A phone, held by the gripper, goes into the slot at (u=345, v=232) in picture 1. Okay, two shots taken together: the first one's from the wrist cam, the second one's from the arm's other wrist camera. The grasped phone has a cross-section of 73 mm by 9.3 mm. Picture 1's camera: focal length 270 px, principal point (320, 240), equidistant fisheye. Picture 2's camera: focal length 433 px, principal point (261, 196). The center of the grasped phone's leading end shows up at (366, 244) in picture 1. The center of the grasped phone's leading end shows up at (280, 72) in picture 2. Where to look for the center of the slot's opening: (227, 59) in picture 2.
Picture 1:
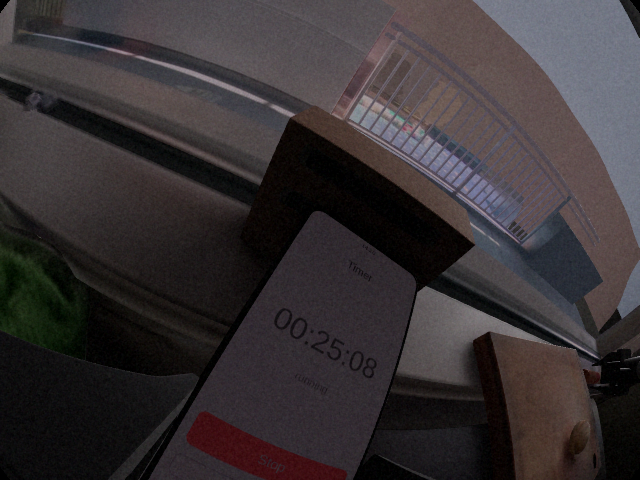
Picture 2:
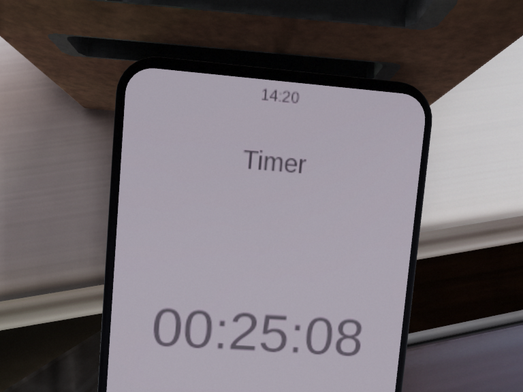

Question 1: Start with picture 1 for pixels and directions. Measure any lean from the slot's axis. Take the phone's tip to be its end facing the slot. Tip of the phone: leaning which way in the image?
Right

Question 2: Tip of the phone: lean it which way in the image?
Left

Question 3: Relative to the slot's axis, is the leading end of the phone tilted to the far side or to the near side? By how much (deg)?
10° to the near side

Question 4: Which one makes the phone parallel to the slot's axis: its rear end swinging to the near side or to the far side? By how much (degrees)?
10° to the near side

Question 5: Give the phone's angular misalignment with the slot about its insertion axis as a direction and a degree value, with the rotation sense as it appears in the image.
clockwise 3 deg

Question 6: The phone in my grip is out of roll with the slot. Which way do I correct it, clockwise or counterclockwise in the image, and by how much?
Counterclockwise, by 3°.
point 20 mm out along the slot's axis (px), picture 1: (335, 255)
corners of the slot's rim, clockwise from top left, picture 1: (291, 189), (404, 262), (392, 272), (284, 203)
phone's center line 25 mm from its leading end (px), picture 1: (352, 281)
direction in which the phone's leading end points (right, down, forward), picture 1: [0.39, -0.68, 0.62]
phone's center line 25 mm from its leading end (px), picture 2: (270, 178)
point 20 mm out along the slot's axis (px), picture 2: (220, 139)
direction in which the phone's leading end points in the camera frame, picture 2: [0.09, -0.99, -0.07]
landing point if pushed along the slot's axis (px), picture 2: (281, 57)
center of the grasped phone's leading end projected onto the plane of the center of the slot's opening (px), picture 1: (368, 240)
